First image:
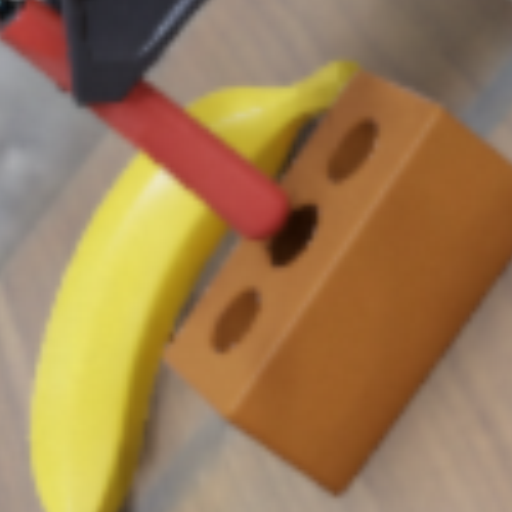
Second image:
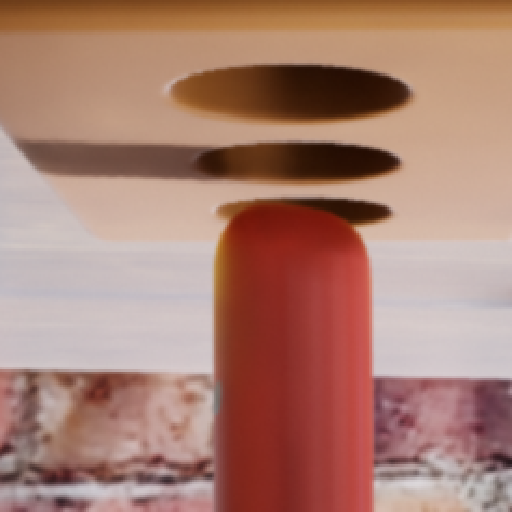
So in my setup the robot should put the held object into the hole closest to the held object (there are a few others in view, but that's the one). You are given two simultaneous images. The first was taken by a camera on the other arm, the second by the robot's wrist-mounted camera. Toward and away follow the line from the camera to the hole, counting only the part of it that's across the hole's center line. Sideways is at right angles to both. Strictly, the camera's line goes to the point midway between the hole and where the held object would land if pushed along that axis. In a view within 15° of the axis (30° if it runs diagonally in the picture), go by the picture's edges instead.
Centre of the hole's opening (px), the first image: (293, 235)
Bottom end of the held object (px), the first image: (278, 226)
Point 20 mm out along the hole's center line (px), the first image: (233, 191)
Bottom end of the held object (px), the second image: (292, 210)
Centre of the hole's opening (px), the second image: (296, 163)
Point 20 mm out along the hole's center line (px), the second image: (297, 374)
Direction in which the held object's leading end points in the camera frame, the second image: [0.08, -0.89, 0.44]
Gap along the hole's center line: 4.5 mm
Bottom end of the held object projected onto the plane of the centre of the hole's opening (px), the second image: (291, 163)
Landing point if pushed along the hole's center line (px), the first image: (292, 236)
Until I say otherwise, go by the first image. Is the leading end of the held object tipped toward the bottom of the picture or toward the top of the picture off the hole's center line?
Down
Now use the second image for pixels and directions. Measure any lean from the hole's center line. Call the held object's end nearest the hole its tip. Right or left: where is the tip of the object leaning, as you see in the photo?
right
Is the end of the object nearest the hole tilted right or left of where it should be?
right
